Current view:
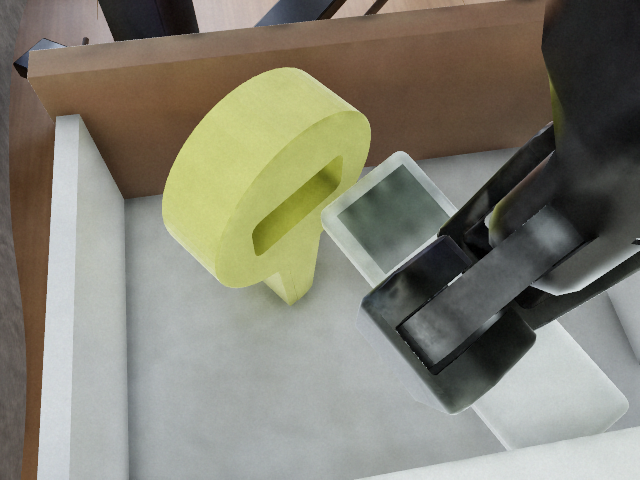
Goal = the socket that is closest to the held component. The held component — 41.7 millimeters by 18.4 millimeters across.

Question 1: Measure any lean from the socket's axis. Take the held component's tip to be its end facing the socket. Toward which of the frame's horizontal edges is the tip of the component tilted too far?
Toward the top edge
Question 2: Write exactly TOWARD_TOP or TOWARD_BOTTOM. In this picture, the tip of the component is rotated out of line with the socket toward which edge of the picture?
TOWARD_TOP
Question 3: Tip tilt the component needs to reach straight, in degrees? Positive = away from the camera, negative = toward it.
+6°
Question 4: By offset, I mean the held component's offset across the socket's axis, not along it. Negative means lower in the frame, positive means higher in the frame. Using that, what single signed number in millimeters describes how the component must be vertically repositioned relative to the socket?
-20.2 mm
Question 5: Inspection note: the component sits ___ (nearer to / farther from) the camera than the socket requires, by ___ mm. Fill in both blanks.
Farther from, 13.8 mm
